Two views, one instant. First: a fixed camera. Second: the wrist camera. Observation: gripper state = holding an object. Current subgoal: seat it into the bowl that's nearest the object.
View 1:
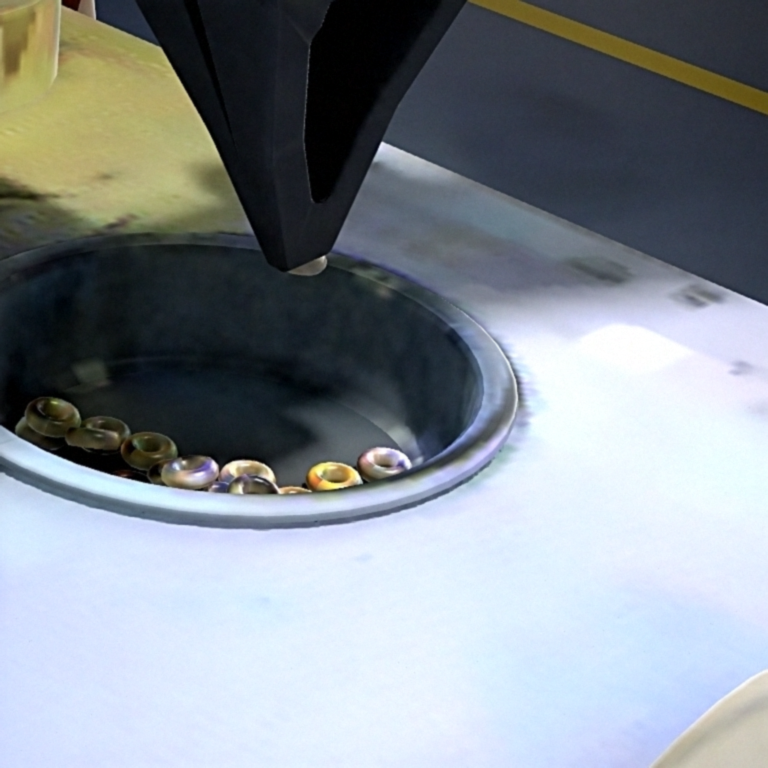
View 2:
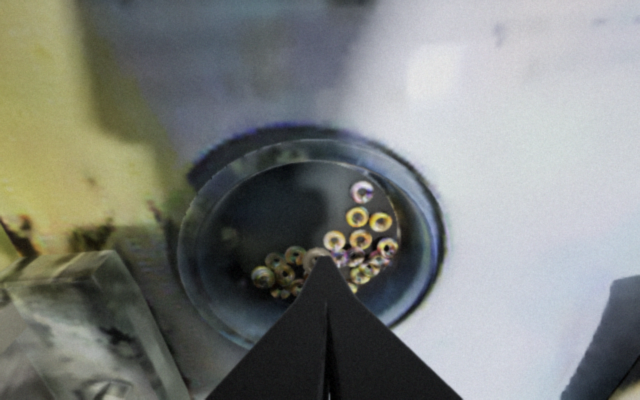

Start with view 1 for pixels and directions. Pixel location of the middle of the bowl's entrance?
(220, 357)

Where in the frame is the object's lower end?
(296, 266)

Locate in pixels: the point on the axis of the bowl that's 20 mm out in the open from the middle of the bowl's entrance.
(229, 264)

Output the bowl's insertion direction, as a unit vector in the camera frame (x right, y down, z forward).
[-0.11, 0.88, 0.46]

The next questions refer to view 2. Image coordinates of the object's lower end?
(317, 259)

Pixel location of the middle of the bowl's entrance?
(315, 272)

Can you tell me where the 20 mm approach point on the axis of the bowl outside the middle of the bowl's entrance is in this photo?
(316, 306)

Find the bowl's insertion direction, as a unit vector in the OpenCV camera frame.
[-0.03, -0.45, 0.89]

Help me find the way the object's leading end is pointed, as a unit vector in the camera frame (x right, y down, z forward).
[-0.02, -0.32, 0.95]

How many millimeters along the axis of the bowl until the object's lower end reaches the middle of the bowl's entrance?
15 mm

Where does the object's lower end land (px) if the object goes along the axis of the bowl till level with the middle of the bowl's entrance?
(316, 237)

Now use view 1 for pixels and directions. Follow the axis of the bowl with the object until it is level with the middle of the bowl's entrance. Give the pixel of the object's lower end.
(289, 334)

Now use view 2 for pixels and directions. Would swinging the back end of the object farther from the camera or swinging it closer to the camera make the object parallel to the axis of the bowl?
farther

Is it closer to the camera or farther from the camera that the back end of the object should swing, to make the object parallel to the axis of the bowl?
farther

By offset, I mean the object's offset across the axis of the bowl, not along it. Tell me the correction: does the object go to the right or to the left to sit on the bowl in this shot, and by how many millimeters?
To the left, 1 millimeter

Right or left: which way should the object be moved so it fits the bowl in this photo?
left

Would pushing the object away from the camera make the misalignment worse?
No

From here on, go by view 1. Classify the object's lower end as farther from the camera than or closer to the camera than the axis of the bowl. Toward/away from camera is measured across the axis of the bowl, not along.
farther
